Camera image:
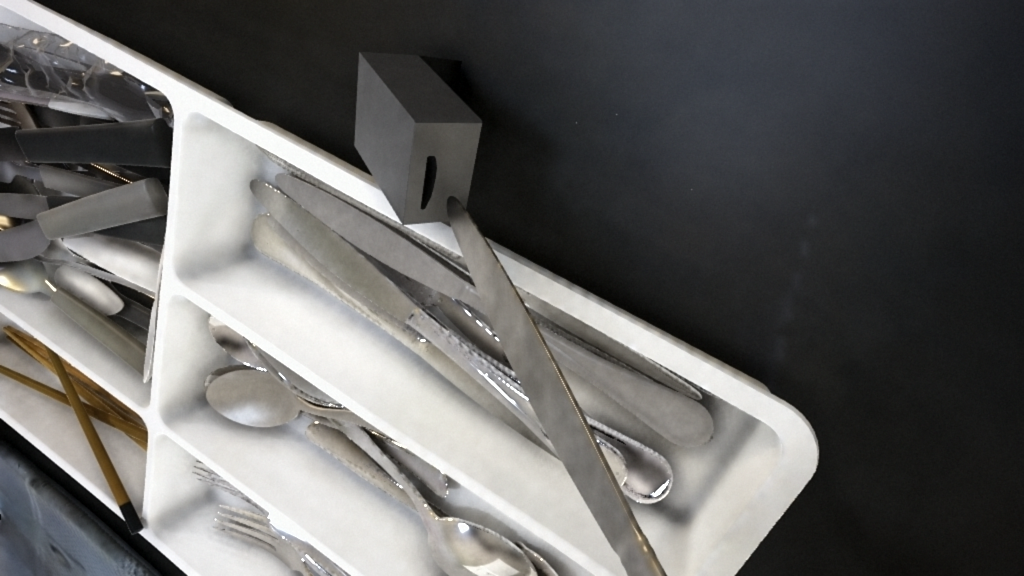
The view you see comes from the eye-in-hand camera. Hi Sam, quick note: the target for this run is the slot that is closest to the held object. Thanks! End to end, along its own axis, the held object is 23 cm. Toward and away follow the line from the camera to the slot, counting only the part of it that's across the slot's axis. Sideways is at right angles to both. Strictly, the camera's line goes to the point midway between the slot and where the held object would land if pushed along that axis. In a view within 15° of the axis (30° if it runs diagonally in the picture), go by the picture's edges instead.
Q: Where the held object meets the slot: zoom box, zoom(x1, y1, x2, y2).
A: zoom(380, 130, 640, 390)
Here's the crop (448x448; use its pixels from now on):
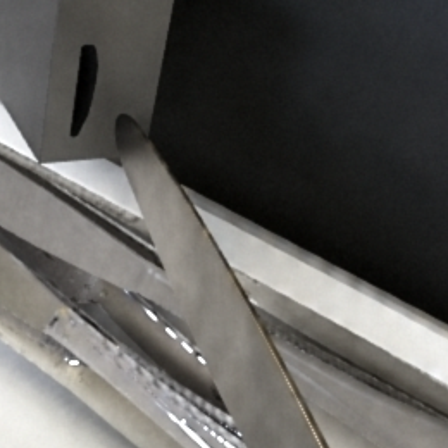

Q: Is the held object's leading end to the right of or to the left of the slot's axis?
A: Right

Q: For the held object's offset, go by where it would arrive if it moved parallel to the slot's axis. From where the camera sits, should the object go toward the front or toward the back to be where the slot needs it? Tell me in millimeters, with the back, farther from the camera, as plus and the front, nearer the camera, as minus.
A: -7.8 mm

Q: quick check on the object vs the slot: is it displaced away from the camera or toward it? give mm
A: away from the camera, 7.8 mm

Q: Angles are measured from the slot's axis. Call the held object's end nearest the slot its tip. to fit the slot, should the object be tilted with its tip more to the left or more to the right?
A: left

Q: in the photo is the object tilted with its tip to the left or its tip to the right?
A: right

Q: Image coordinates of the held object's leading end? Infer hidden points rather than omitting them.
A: (117, 122)

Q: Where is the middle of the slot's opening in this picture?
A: (84, 92)

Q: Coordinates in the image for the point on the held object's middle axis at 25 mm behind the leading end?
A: (163, 205)

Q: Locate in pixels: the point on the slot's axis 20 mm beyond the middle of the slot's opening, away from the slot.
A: (129, 153)

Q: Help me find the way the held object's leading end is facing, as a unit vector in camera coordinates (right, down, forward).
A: [-0.37, -0.65, 0.66]

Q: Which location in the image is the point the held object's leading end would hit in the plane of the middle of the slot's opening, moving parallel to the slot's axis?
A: (112, 115)

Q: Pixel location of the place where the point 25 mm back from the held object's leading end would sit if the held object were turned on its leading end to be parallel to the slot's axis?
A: (175, 201)

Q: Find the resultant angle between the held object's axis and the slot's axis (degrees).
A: 5.0
